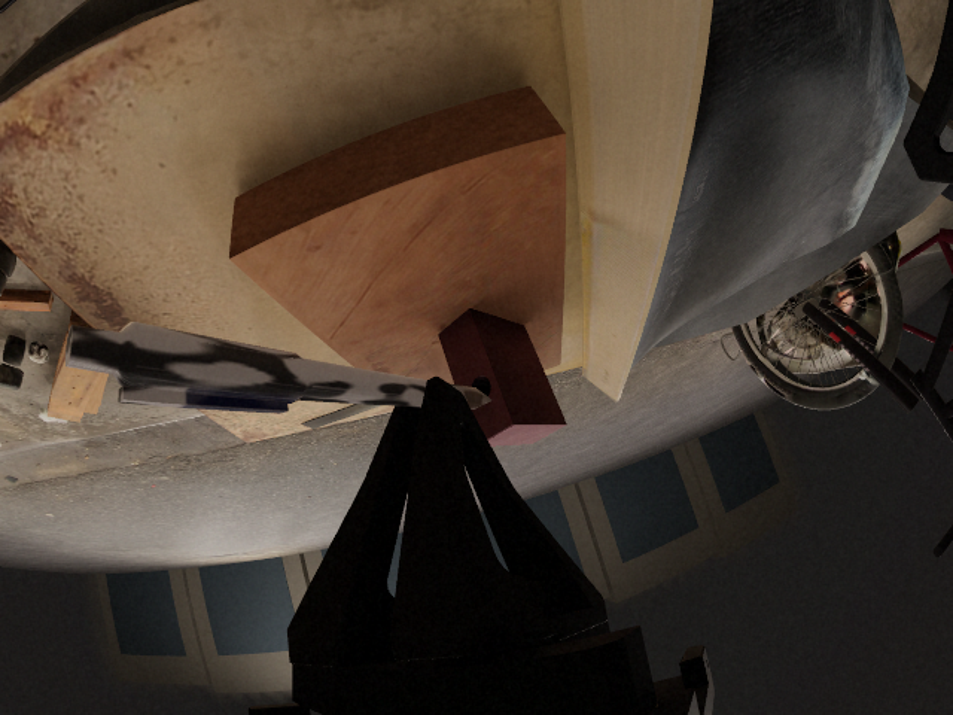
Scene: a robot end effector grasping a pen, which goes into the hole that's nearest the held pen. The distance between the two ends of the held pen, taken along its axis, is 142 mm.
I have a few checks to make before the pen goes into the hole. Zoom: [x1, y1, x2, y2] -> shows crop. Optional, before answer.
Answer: [400, 330, 550, 480]
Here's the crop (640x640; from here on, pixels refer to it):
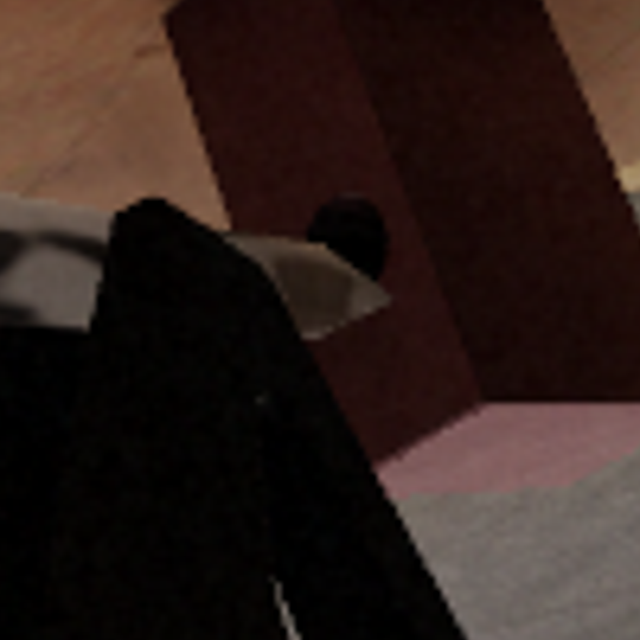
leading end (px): x=386, y=298
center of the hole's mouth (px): x=345, y=249
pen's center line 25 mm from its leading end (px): x=258, y=286
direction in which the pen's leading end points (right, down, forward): [0.43, 0.13, 0.89]
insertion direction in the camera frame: [0.66, 0.13, 0.74]
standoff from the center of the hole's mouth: 2.6 mm
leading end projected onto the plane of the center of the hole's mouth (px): x=404, y=299
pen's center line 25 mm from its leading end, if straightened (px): x=191, y=282

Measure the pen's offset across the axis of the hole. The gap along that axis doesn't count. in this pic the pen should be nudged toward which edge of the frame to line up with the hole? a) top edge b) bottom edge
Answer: a

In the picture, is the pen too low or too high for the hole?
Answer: It's too low in the picture.

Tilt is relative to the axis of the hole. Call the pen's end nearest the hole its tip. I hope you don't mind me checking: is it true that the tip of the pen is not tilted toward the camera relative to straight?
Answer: Yes

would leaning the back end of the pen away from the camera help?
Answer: yes

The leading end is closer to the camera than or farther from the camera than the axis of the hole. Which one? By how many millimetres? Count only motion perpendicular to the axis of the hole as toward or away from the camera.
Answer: 7.8 mm closer
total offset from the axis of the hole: 8.8 mm
